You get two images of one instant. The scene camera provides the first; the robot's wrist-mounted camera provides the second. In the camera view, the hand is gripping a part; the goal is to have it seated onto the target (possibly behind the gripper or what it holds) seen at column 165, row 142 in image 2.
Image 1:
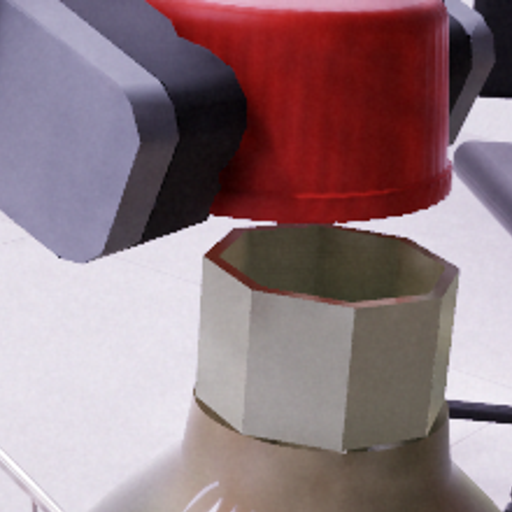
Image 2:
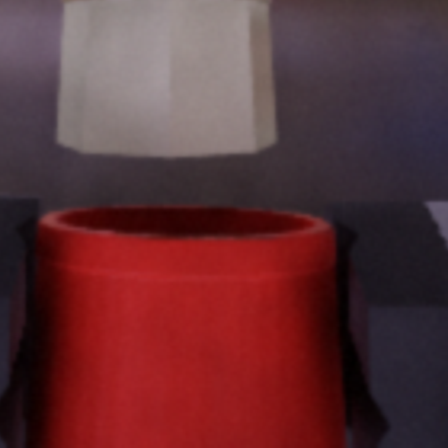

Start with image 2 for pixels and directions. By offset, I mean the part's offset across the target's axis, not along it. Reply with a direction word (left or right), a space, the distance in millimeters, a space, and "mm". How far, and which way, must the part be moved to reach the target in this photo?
left 2.0 mm
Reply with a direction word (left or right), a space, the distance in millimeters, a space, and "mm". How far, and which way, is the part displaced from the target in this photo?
right 2.0 mm
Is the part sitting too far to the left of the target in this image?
No
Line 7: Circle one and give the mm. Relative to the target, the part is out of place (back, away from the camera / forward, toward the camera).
Forward, toward the camera, 6.4 mm
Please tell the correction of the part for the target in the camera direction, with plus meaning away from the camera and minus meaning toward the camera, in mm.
+6.4 mm
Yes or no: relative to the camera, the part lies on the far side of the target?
No
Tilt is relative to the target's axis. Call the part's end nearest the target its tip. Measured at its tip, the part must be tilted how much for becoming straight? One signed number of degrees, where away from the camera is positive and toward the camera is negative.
-4.5°
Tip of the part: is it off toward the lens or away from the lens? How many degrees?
Away from the lens, 4.5°
